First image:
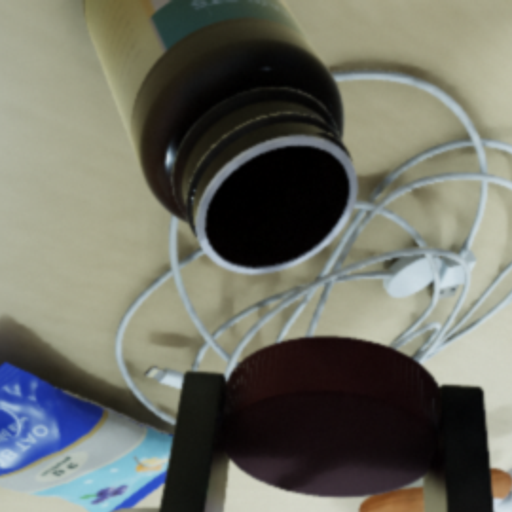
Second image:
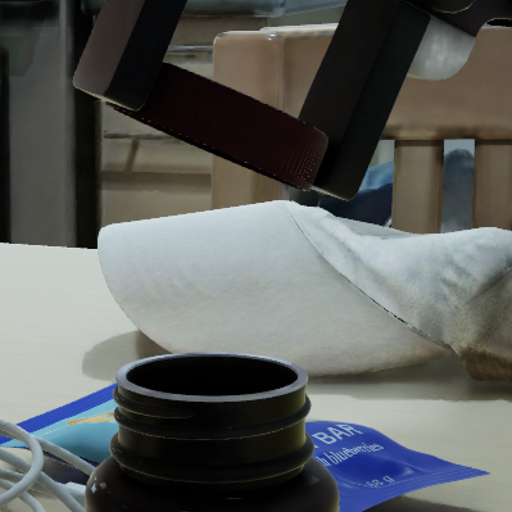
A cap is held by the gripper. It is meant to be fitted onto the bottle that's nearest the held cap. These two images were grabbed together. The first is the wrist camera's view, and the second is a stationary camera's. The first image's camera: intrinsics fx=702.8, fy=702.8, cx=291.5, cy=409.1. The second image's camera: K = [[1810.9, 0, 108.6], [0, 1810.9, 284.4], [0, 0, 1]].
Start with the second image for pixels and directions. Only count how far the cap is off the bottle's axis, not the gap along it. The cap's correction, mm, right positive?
1 mm

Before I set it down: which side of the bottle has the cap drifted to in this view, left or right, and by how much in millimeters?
Left, 1 millimeter

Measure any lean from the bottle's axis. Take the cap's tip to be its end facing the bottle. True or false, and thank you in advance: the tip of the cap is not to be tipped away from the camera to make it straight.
False

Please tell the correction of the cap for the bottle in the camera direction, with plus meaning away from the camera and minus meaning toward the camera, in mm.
-12 mm

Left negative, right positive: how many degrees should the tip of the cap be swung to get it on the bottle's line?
23°
